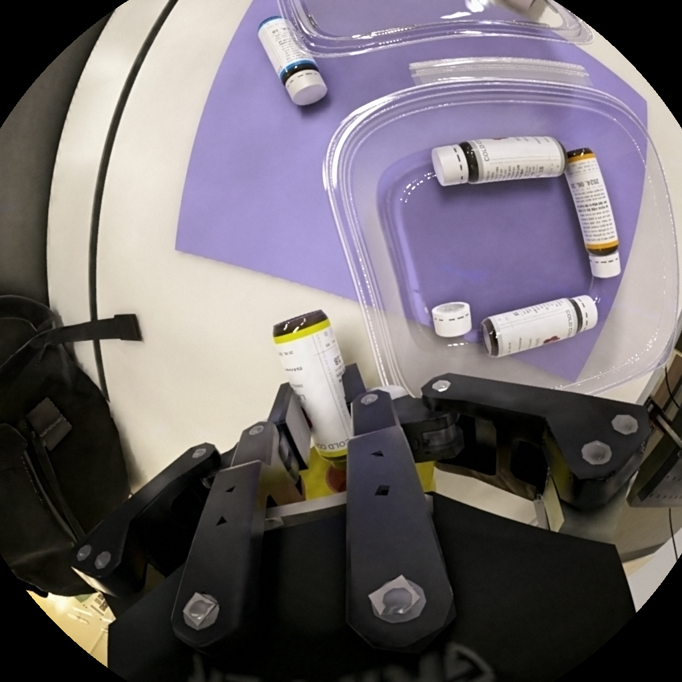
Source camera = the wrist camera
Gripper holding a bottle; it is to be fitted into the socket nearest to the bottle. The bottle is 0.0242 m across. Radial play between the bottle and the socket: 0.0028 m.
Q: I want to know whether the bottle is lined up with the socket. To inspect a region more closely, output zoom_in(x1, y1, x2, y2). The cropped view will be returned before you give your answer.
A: zoom_in(200, 290, 450, 540)
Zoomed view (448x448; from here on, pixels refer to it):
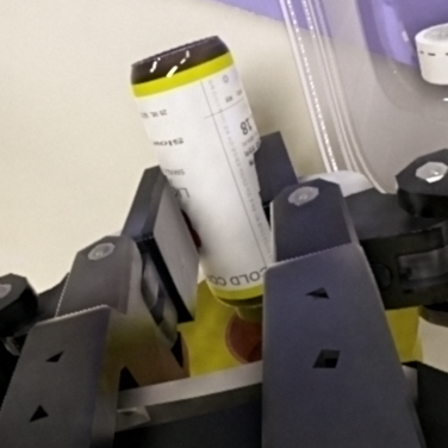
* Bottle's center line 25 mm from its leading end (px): (236, 224)
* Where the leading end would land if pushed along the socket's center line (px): (274, 327)
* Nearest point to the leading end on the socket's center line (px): (272, 300)
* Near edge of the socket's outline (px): (294, 361)
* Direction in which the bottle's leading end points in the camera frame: [0.30, 0.94, 0.18]

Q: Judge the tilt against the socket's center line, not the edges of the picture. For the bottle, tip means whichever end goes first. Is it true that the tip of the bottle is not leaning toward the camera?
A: No

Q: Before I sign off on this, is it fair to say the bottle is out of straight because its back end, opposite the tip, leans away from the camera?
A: Yes
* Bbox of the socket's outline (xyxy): [229, 288, 333, 365]
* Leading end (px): (265, 303)
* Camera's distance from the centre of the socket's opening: 14.3 cm
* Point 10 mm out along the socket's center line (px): (272, 300)
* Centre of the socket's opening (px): (280, 324)
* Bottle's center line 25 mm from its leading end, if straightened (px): (239, 230)

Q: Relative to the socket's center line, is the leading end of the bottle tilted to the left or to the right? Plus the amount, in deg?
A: 1° right
